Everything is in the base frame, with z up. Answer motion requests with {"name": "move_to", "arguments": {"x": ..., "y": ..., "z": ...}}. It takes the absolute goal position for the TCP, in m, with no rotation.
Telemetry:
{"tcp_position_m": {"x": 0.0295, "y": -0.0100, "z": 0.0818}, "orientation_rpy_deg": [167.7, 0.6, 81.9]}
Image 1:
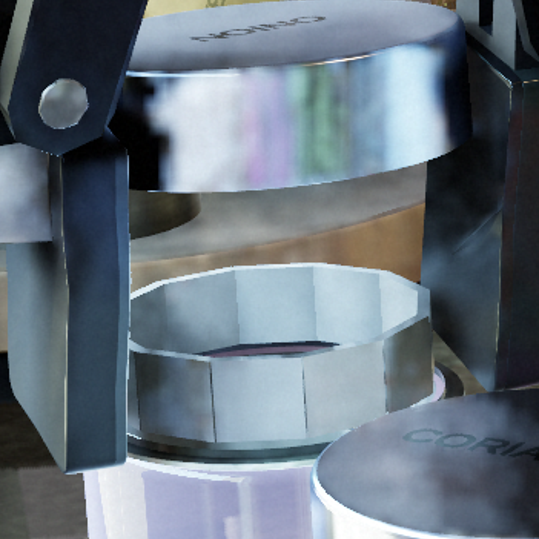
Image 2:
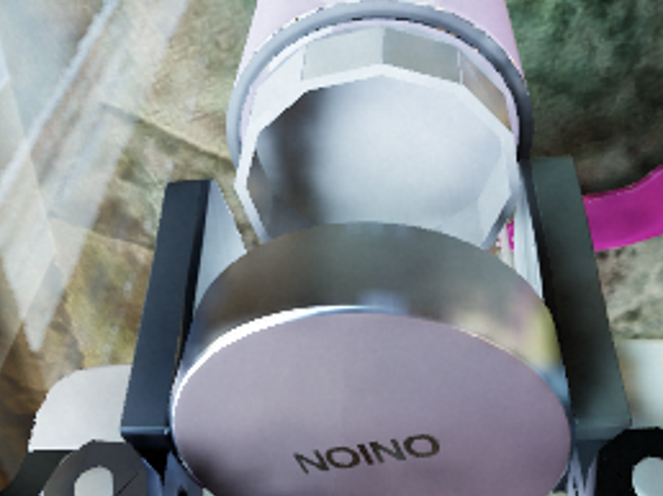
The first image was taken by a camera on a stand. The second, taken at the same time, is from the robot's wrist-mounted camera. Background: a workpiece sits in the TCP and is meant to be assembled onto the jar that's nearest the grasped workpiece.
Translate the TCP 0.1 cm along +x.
{"name": "move_to", "arguments": {"x": 0.0305, "y": -0.0100, "z": 0.0818}}
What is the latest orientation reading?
[167.7, 0.6, 81.9]
